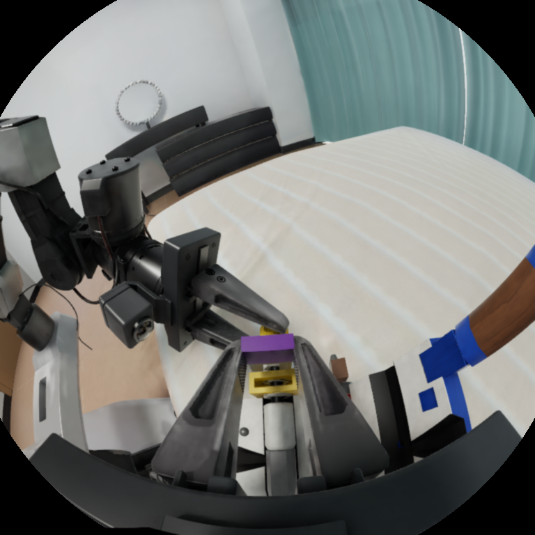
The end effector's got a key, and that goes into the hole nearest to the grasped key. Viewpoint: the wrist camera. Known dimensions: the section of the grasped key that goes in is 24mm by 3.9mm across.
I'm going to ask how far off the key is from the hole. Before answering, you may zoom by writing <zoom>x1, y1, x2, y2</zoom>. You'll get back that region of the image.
<zoom>200, 310, 300, 410</zoom>
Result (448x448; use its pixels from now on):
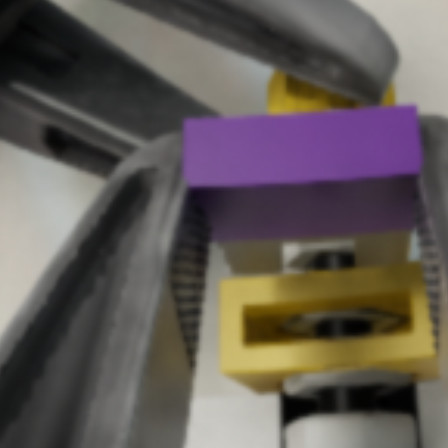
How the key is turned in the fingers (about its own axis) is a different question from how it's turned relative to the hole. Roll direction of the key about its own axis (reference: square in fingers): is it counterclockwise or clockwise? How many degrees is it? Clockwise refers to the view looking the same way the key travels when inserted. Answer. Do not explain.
Counterclockwise, 1 deg
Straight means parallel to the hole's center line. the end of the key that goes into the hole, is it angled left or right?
left
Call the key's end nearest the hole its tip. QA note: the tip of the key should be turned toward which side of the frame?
Right
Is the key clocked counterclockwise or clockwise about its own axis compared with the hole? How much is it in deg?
Counterclockwise, 1 deg
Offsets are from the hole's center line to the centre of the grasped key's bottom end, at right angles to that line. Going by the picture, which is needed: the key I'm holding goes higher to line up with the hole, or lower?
lower
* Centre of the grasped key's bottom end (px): [320, 264]
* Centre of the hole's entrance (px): [326, 320]
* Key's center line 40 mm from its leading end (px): [303, 156]
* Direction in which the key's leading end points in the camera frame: [0.06, 0.69, 0.72]
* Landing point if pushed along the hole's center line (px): [330, 277]
